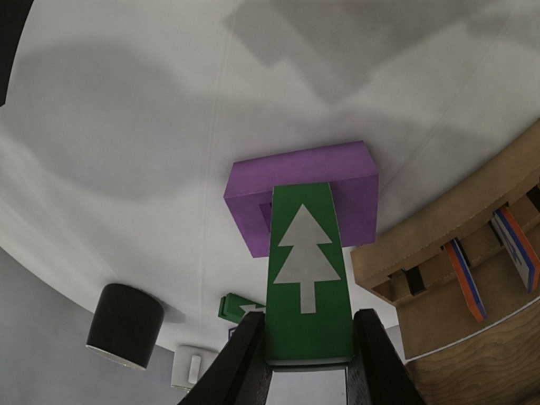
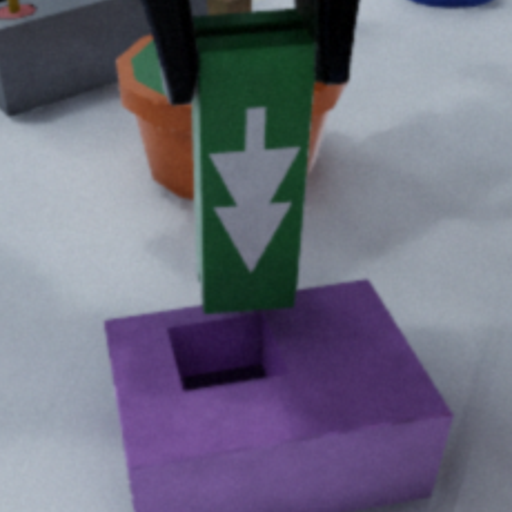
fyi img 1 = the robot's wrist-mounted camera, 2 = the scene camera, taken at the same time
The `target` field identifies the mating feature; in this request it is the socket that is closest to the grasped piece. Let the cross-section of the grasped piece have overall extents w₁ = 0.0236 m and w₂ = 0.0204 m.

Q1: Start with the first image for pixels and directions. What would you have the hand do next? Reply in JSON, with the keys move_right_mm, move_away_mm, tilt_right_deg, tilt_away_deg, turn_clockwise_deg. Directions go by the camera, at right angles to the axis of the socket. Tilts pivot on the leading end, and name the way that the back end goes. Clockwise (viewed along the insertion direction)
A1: {"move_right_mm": -6.1, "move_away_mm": 16.7, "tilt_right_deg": -1, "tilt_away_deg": 0, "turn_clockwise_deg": -6}
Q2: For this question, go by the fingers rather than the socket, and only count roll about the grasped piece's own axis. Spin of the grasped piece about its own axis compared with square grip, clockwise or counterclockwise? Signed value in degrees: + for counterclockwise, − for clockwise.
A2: -1
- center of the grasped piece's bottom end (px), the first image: (302, 200)
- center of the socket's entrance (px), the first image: (289, 217)
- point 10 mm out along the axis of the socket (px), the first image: (289, 231)
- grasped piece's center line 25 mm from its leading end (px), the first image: (305, 244)
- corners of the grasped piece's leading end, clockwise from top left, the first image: (273, 184), (328, 180), (328, 215), (278, 218)
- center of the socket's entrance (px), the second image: (225, 349)
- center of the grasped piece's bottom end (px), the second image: (243, 287)
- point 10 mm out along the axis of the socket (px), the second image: (225, 320)
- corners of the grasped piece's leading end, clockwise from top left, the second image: (196, 267), (281, 261), (295, 309), (203, 316)
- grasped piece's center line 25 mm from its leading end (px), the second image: (245, 209)
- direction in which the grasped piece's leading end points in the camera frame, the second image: [0.06, 0.77, 0.63]
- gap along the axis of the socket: 0.65 cm
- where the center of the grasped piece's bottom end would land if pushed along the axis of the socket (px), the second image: (243, 306)
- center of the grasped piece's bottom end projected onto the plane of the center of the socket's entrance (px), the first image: (301, 191)
